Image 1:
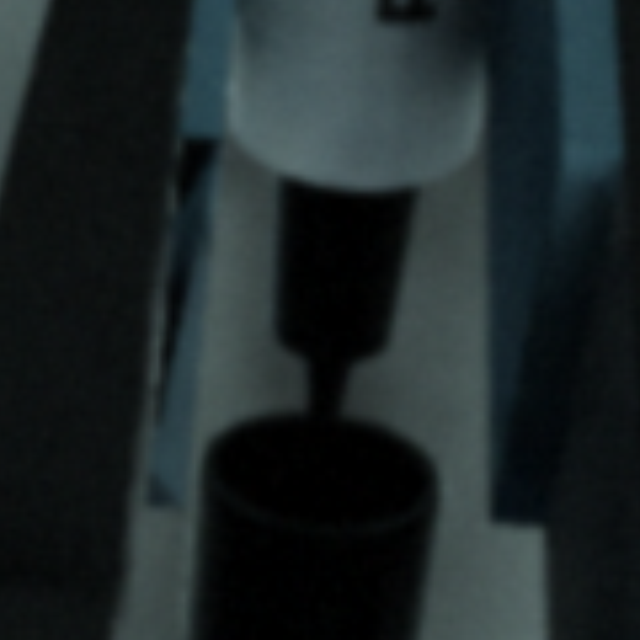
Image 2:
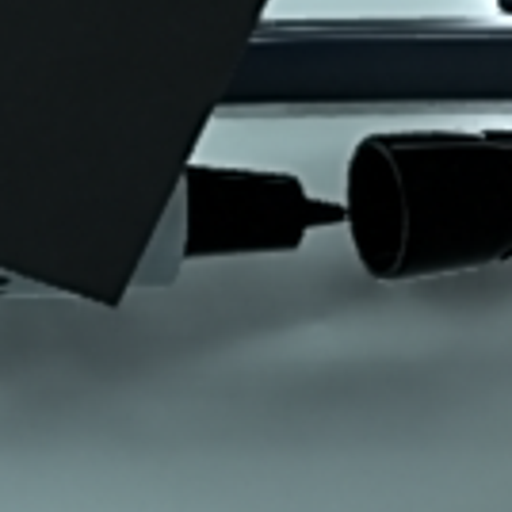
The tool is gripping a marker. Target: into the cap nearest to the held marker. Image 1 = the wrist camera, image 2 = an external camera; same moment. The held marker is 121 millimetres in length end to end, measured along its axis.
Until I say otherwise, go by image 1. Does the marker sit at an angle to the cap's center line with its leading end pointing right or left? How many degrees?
right, 1 degree
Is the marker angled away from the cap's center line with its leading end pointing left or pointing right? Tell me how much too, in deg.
right, 1 degree
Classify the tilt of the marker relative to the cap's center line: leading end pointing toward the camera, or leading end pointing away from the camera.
away
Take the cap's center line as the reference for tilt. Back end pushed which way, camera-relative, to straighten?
Away from the camera.
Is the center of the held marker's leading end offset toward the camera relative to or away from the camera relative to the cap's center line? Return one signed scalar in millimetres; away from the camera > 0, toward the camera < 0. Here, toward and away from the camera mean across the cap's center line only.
0.0
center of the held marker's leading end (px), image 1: (323, 411)
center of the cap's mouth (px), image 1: (321, 470)
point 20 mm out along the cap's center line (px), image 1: (357, 167)
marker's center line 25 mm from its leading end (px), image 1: (360, 51)
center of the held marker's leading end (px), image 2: (343, 213)
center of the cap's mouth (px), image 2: (375, 208)
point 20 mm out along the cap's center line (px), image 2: (196, 228)
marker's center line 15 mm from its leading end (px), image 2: (209, 211)
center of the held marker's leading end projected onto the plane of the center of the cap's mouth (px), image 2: (376, 209)
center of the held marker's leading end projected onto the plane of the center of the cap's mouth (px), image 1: (316, 470)
